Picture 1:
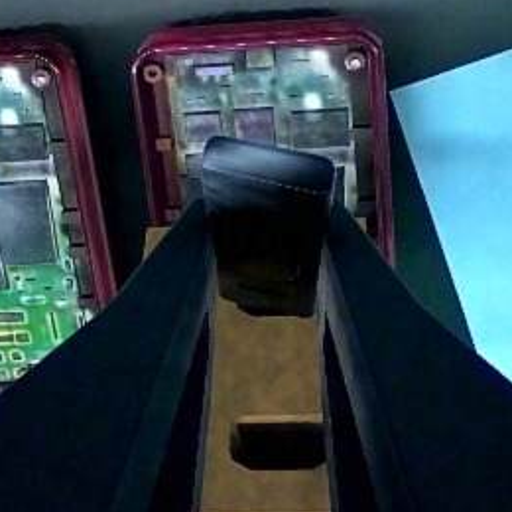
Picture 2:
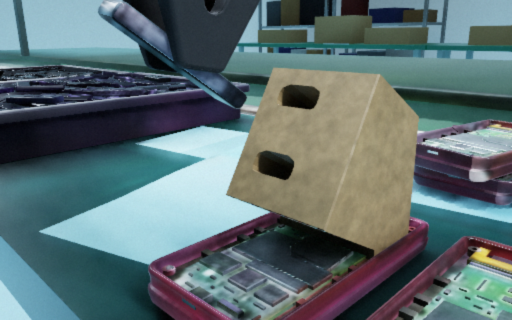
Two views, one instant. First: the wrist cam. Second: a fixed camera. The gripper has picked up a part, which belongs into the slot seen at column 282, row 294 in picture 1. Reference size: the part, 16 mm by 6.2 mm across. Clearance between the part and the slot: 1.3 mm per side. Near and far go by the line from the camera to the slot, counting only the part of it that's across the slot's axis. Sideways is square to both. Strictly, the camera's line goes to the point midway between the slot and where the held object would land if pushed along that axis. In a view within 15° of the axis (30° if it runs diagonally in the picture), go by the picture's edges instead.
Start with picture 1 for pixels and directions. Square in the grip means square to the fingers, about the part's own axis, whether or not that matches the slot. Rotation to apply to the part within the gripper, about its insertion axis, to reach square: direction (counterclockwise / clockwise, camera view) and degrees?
counterclockwise, 13°

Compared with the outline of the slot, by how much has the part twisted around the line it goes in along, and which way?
Clockwise, 12°.

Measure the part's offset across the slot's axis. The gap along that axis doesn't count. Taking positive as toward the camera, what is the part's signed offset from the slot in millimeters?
+12.8 mm

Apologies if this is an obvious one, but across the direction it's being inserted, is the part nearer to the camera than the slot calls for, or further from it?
nearer

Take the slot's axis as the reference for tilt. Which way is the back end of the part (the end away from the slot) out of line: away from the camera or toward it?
Toward it

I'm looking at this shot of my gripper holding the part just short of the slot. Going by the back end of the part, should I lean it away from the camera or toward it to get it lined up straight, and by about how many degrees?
Away from the camera, 7°

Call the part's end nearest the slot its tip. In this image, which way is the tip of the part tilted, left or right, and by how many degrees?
Left, 5 degrees

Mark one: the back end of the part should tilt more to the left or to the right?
left
